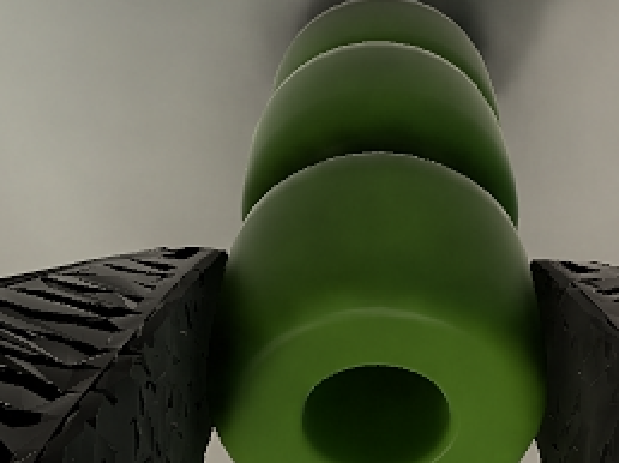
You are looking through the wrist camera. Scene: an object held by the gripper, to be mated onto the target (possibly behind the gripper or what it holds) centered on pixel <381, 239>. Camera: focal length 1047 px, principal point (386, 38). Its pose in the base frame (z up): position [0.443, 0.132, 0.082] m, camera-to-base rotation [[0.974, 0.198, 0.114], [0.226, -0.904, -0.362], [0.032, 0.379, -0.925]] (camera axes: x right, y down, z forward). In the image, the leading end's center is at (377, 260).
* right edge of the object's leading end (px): (519, 256)
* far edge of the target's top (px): (386, 350)
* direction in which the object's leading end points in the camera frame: [0.00, -0.48, 0.88]
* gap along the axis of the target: 2.6 mm
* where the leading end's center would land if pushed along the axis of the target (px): (377, 244)

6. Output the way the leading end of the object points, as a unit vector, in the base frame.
[0.00, 0.11, -0.99]

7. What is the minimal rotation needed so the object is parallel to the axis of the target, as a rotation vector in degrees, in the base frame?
[-6, 0, 0]

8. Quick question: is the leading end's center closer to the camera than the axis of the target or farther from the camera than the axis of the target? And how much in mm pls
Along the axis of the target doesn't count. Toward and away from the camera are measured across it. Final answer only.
farther, 0.6 mm

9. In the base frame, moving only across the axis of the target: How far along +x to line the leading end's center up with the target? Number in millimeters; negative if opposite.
0.2

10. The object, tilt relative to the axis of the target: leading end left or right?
right

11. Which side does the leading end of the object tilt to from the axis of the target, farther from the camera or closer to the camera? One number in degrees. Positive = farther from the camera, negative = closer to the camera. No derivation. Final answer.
-6

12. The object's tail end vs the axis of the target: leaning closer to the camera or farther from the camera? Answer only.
farther
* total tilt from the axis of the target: 6°
